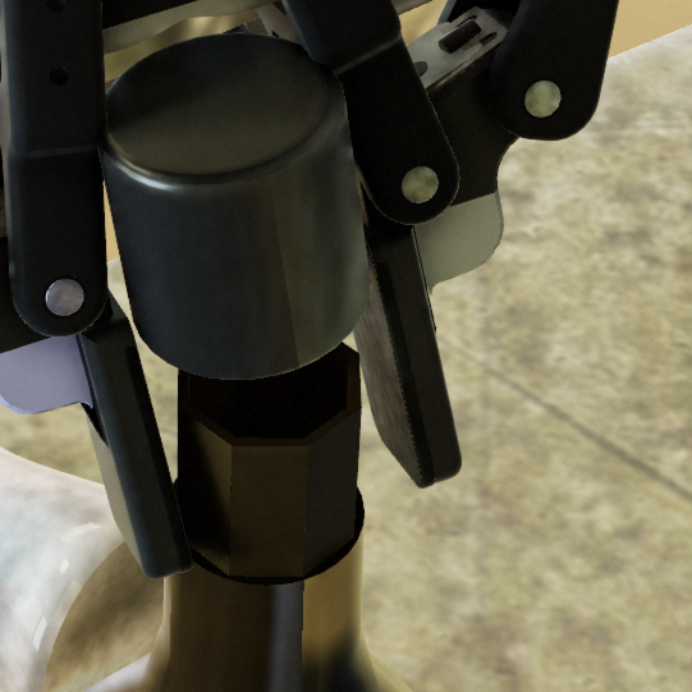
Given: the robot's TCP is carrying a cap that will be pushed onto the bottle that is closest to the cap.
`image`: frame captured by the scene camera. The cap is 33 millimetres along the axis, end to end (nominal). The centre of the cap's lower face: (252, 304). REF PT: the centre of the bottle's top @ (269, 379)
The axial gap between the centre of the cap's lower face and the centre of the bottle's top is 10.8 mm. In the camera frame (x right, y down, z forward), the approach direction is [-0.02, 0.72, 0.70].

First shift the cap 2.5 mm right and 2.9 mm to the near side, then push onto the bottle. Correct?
Not yet. Swing the cap's rear end 8° right and 2° to the near side, pivoting on its leading end. Then make that move, and guide it straight on.
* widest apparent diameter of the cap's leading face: 239 px
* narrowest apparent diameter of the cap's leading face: 156 px
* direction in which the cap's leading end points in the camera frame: [0.12, 0.74, 0.66]
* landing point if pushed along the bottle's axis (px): (250, 363)
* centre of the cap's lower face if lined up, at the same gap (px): (271, 320)
